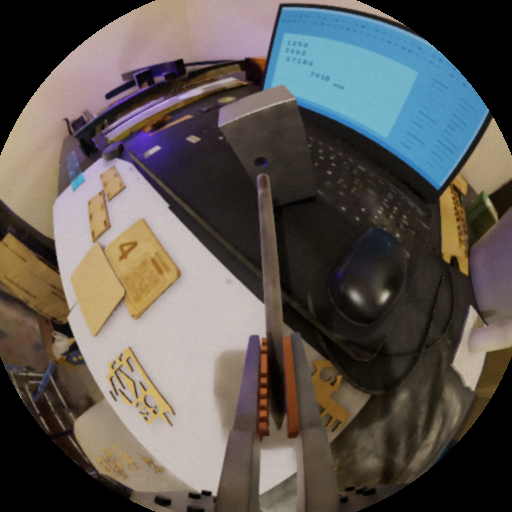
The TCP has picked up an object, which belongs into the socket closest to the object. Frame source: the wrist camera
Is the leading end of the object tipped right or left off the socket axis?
Right

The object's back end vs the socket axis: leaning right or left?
Left
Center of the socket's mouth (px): (260, 162)
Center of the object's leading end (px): (262, 177)
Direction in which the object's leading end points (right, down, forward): [-0.04, -0.91, 0.40]
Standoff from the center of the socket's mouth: 17 mm
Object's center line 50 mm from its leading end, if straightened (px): (275, 242)
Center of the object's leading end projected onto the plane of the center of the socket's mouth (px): (259, 162)
